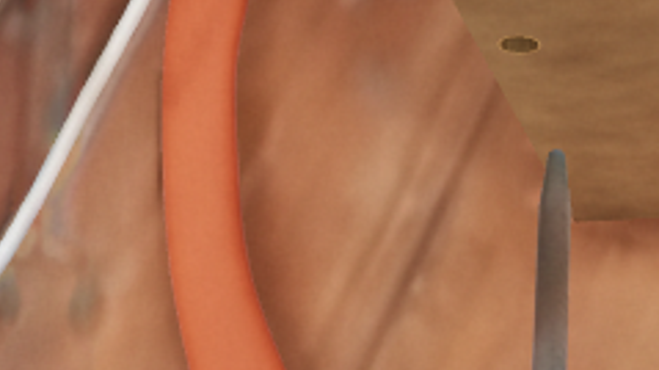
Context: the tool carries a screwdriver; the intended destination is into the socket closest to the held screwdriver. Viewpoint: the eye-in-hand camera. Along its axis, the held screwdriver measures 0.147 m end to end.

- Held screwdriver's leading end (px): [556, 155]
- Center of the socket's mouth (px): [519, 44]
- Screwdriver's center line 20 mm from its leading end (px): [553, 265]
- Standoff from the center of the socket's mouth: 14.8 mm
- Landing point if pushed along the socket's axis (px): [558, 55]
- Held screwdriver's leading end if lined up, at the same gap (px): [516, 146]
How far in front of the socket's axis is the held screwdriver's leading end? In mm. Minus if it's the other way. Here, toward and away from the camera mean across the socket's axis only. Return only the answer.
-3.1
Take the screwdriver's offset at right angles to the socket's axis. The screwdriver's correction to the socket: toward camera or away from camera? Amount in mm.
Toward camera, 3.1 mm.
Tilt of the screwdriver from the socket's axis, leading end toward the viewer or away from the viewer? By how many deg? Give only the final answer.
23.7 degrees away
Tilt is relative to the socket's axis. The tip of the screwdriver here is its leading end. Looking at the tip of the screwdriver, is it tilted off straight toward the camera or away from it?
Away
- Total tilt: 23.7 degrees
